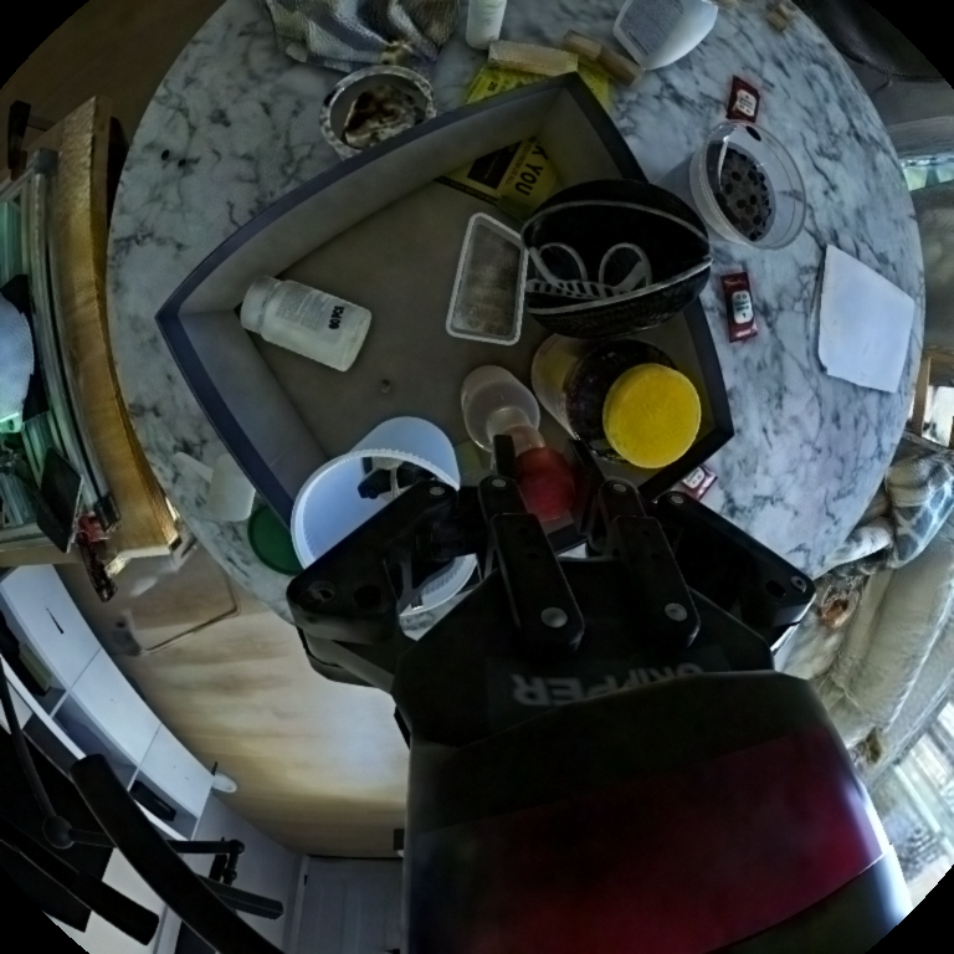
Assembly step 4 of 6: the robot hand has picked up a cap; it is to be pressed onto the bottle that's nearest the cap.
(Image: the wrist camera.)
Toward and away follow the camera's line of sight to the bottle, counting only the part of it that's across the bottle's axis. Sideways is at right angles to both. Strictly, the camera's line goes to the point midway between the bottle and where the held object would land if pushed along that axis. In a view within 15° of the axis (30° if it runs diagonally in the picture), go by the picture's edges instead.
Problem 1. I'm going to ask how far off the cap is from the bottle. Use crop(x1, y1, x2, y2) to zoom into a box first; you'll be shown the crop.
crop(470, 360, 610, 500)
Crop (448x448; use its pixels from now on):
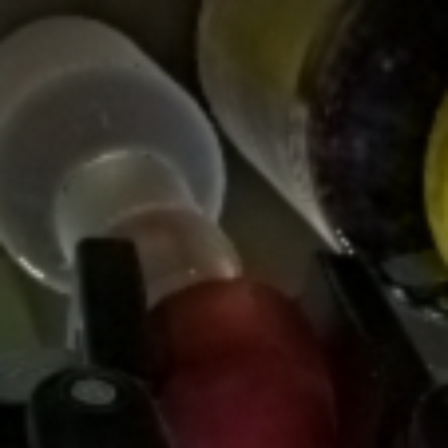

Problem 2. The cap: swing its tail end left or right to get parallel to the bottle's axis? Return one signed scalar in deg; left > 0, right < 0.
-9

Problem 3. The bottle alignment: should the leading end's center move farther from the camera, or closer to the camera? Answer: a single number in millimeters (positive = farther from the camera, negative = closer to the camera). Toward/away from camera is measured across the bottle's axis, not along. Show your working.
Leading end at (219, 363), bottle at (183, 330)
Gap along the axis ≈ 29.8 mm
Pushed straight on, it lands at (177, 286)
Its miss has a component of 41.5 px closer to the camera
Scale that way ≈ 6.47 px/mm
Offset = 41.5 / 6.47 = 6.4 mm
Final answer: 6.4

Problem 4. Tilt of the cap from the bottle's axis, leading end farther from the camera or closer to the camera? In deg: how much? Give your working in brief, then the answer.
If it were straight, the cap would be seen about 25° from end-on
It's seen about 36° from end-on
Its tail end leans 36 - 25 = 11° farther from the camera, so its leading end points closer to the camera
Final answer: Closer, 11 degrees

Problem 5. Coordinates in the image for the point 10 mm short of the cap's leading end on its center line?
(230, 413)

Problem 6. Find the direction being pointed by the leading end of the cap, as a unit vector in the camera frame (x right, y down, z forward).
[-0.02, -0.58, 0.81]
